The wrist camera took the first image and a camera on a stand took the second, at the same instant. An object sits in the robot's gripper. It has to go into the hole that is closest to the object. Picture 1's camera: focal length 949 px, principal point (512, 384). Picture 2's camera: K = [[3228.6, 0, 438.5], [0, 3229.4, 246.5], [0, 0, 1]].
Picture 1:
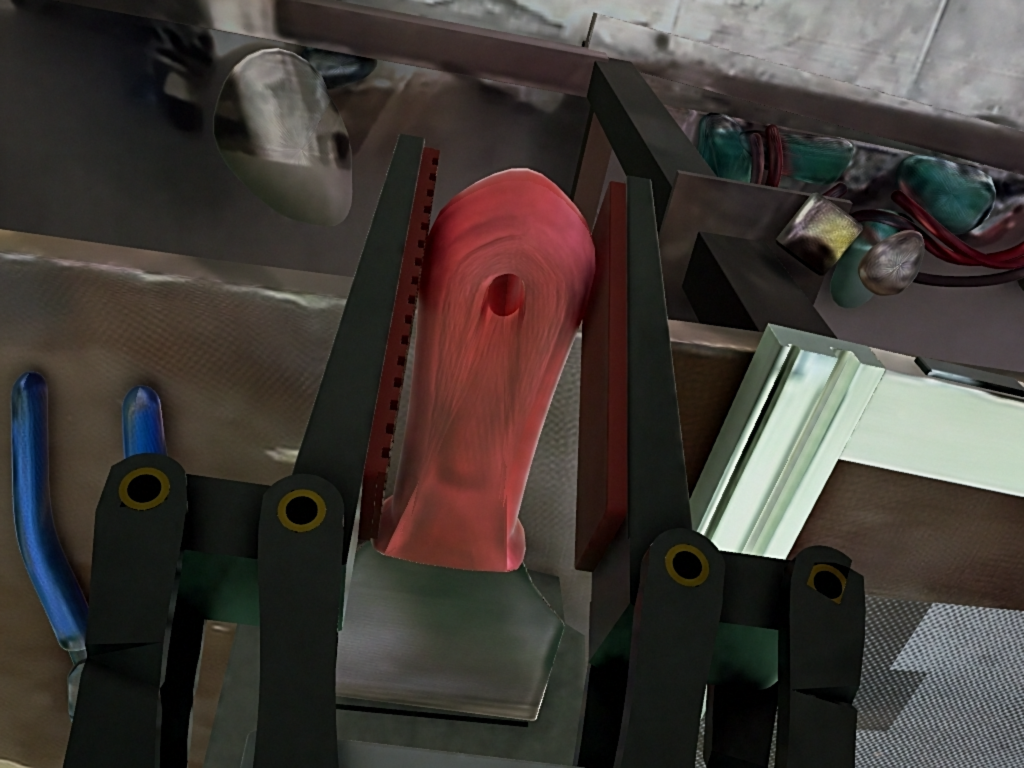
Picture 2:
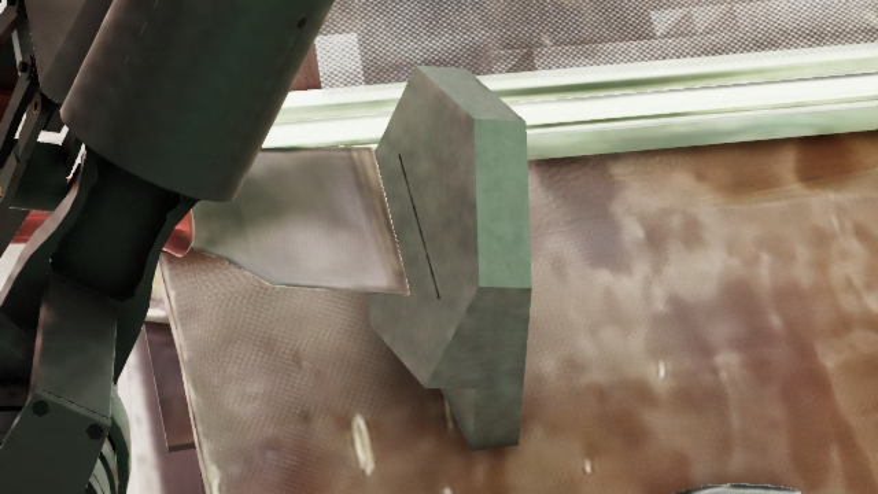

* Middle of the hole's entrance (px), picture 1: (407, 713)
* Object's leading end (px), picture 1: (411, 704)
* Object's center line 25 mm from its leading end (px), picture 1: (418, 669)
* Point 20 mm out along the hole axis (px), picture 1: (413, 688)
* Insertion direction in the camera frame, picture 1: [-0.17, 0.66, 0.73]
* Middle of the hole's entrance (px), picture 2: (418, 225)
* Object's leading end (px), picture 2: (391, 219)
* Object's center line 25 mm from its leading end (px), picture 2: (338, 218)
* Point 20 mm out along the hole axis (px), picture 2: (377, 223)
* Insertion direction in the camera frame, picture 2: [0.92, 0.03, 0.39]
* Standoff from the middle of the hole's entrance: 1.43 cm
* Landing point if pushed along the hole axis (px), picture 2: (420, 221)
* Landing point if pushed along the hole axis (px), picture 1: (407, 721)

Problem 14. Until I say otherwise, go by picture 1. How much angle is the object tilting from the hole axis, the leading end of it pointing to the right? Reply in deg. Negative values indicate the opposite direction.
0

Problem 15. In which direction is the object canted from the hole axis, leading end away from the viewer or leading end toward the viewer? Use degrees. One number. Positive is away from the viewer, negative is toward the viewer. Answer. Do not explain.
-1

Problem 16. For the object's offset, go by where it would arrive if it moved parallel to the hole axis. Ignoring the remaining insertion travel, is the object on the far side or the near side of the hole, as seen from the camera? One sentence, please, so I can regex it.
It is on the near side.

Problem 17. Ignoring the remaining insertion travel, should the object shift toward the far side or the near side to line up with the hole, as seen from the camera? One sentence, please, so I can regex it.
It should shift toward the far side.

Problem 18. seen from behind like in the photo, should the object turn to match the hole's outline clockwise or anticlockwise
anticlockwise

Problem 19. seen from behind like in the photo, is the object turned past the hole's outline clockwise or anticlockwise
clockwise
